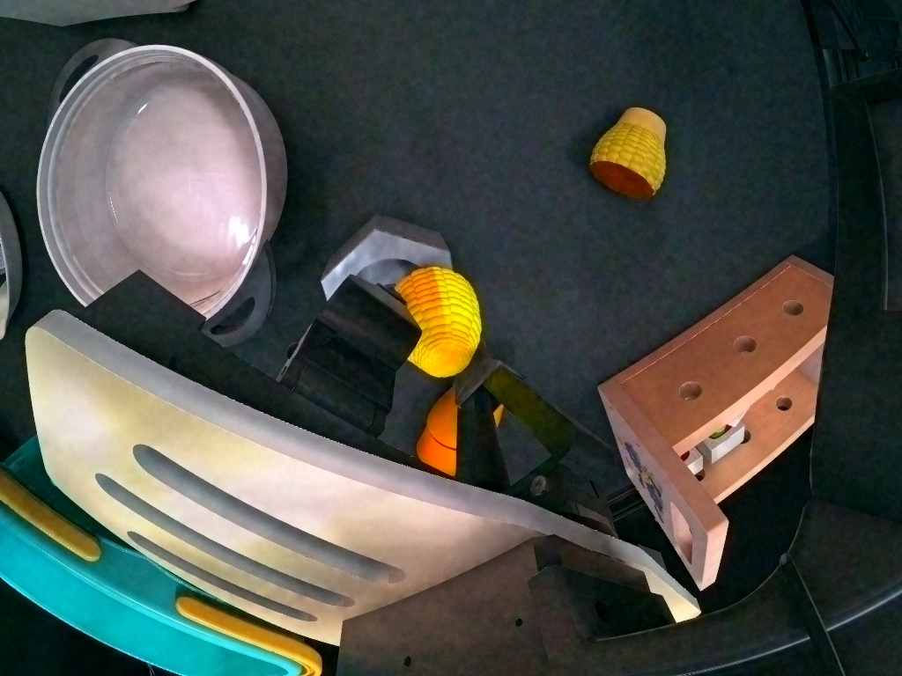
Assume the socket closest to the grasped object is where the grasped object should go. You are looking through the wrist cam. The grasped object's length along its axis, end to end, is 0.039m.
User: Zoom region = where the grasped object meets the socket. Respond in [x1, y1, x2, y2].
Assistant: [290, 220, 610, 540]
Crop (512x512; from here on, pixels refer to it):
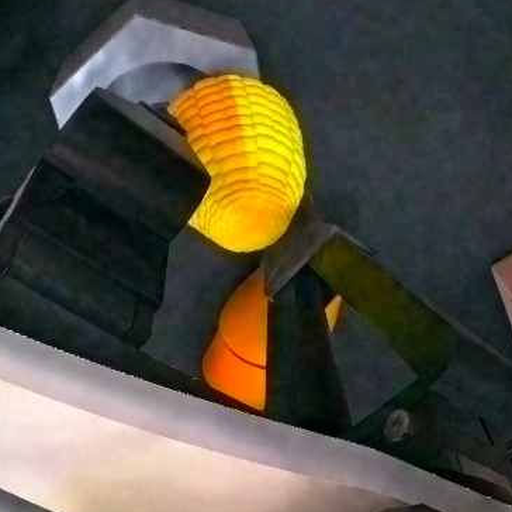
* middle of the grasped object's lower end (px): (227, 131)
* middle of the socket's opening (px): (164, 128)
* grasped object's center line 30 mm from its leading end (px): (245, 204)
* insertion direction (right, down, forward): [-0.16, -0.48, 0.86]
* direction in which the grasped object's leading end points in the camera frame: [-0.18, -0.63, 0.75]
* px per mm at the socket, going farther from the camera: 3.4
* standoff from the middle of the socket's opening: 3 mm
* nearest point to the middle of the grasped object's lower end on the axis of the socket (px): (164, 133)
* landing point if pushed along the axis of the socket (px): (225, 126)
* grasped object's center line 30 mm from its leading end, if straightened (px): (242, 184)

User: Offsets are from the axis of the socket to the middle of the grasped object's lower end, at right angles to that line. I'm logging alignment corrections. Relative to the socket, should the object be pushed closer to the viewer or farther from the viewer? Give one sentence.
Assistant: It should be pushed closer to the viewer.

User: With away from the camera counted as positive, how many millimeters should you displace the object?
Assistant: -2 mm

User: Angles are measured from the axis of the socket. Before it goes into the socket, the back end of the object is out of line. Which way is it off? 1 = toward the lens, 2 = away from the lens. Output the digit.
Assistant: 2

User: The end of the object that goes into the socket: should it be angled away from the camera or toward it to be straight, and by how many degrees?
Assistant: Away from the camera, 11°
